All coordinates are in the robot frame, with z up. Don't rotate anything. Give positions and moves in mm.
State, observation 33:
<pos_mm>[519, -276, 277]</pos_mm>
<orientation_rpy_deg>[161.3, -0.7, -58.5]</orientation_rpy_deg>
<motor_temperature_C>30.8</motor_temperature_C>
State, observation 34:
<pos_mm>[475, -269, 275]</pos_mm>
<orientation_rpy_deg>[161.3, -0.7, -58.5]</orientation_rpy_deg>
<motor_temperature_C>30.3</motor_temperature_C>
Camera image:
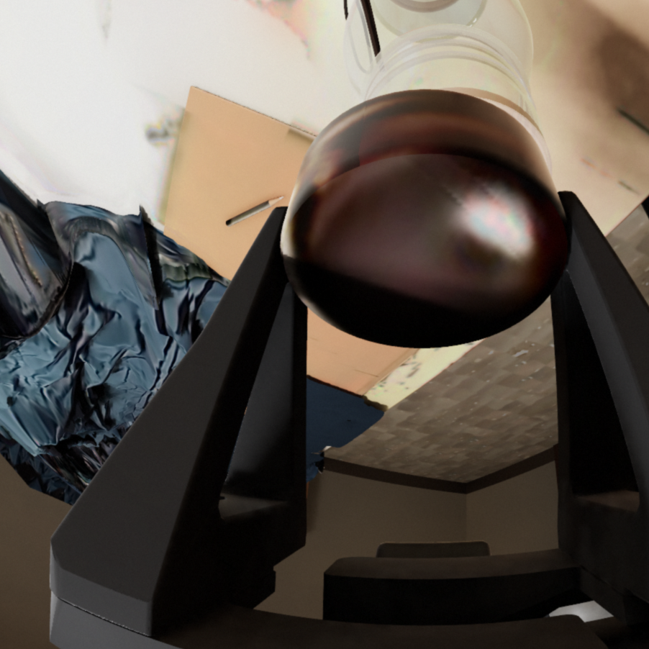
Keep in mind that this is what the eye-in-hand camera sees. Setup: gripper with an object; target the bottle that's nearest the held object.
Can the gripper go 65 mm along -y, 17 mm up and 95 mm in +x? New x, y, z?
[570, -334, 292]
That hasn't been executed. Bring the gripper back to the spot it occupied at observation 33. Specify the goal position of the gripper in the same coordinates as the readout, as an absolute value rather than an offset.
[519, -276, 277]
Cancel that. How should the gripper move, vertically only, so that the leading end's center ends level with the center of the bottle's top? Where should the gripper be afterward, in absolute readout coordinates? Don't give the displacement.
[475, -269, 265]
